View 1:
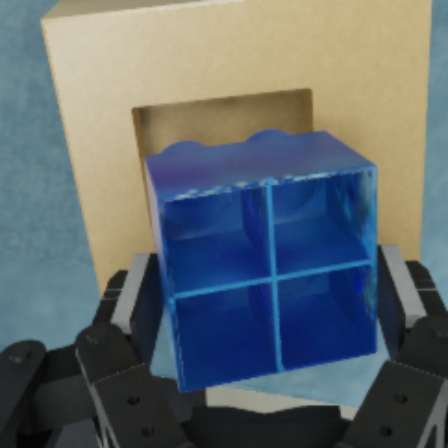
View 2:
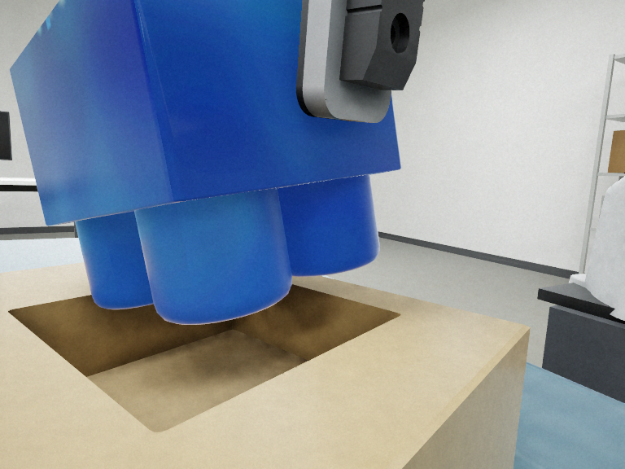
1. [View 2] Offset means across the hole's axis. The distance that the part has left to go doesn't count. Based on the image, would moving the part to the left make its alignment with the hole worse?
No
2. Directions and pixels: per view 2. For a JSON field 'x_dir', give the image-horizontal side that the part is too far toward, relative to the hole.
right
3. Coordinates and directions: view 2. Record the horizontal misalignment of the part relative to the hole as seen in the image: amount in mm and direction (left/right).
6.9 mm right
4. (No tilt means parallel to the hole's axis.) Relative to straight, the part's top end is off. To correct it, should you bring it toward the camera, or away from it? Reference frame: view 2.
toward
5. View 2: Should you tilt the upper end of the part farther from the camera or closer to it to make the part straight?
closer
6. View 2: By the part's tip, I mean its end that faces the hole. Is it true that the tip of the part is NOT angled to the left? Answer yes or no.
yes
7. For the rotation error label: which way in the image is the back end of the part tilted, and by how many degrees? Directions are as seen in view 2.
Left, 11°
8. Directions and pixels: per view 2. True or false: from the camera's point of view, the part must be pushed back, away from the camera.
False
